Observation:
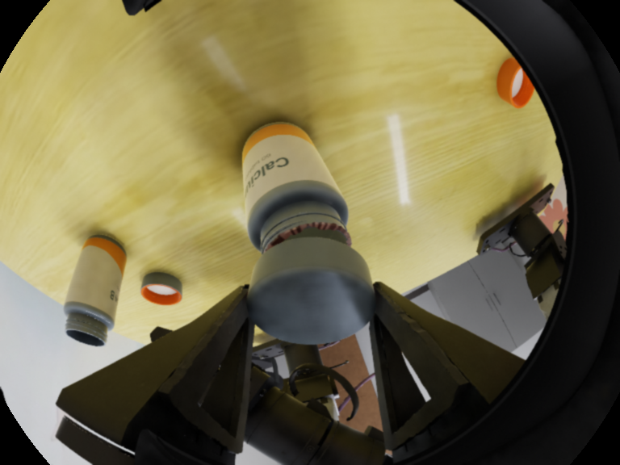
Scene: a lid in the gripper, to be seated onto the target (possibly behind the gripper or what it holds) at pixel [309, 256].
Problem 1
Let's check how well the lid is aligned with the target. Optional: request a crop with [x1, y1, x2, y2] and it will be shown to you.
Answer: [210, 190, 390, 370]
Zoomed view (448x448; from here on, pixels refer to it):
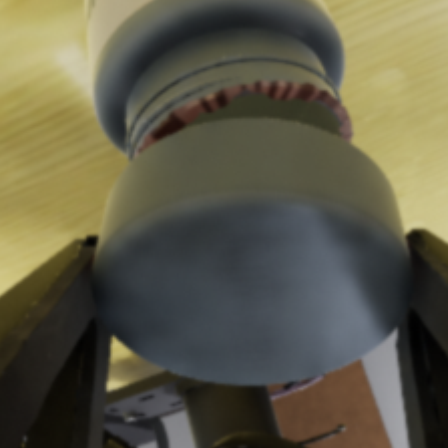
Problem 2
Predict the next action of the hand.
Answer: Swing the lid's back end 11° to the right and 16° further from the camera, pivoting on its leading end. Move the lid 0.26 cm to the right and 0.43 cm nearer to the camera. Then push it straight on.
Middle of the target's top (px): (246, 166)
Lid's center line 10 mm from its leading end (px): (252, 281)
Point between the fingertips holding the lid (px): (251, 266)
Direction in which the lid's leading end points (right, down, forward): [0.00, -0.58, 0.82]
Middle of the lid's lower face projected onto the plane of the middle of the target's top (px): (236, 183)
